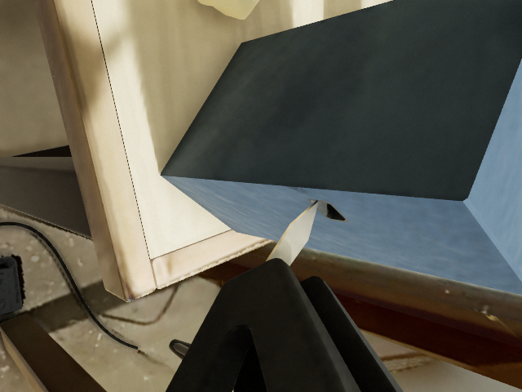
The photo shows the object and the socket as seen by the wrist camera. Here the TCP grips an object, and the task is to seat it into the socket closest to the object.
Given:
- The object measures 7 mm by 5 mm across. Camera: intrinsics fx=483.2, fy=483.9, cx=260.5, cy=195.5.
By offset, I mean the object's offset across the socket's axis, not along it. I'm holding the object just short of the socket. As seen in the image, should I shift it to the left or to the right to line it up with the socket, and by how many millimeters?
To the right, 3.0 mm
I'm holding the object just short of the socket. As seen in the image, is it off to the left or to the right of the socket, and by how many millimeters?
To the left, 3.0 mm
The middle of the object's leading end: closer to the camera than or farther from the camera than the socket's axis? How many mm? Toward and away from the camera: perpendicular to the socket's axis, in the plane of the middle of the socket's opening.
closer, 5.7 mm
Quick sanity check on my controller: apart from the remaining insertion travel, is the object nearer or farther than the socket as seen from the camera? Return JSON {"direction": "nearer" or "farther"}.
{"direction": "nearer"}
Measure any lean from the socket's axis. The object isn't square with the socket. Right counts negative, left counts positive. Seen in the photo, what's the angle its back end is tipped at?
6°
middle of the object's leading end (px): [317, 200]
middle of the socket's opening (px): [328, 210]
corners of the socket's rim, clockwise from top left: [308, 200], [328, 202], [347, 221], [328, 218]
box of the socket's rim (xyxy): [308, 200, 347, 221]
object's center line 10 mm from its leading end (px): [293, 238]
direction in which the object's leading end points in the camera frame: [0.55, -0.80, 0.25]
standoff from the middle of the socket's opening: 0.9 mm
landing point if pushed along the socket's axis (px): [319, 197]
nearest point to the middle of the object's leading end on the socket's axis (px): [326, 214]
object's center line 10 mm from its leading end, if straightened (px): [298, 241]
